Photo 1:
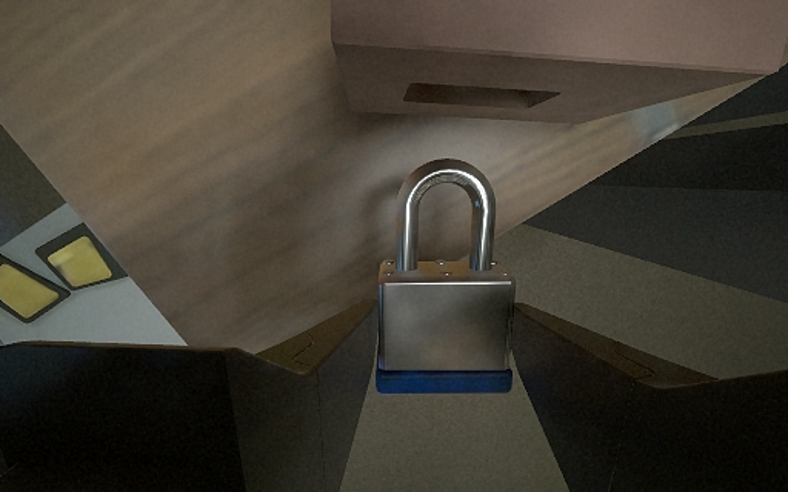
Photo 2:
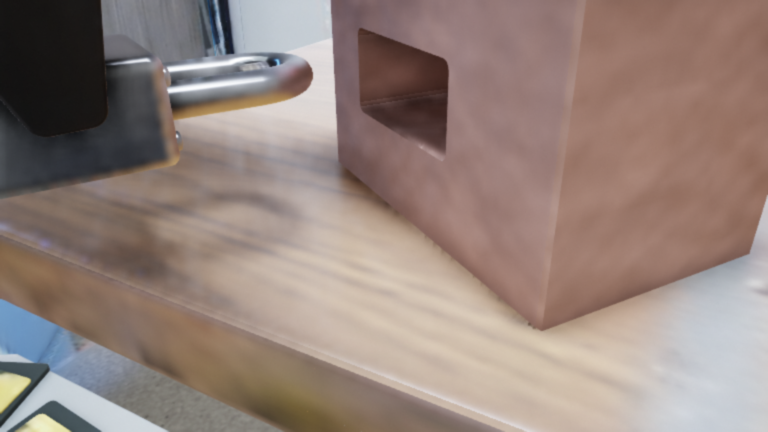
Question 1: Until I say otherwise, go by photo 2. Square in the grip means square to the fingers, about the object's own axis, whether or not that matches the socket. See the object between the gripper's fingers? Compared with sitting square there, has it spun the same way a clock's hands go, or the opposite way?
It has spun the same way as a clock's hands, by 4°.

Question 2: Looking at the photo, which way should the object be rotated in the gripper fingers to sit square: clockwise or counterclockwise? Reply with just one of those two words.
counterclockwise

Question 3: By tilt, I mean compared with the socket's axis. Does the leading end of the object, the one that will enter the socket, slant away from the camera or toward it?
away

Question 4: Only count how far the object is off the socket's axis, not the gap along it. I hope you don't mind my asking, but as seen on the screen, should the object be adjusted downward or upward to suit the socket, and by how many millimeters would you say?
Downward, 7.0 mm

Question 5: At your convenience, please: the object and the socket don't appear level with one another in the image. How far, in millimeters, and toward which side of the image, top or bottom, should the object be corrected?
Toward the bottom, 7.0 mm

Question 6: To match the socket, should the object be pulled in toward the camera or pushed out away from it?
Pulled in

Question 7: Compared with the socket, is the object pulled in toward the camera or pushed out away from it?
Pushed out

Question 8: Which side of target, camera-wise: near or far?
Far.

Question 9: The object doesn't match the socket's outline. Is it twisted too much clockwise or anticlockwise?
anticlockwise

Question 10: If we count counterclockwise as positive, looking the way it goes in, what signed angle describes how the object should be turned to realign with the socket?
-4°
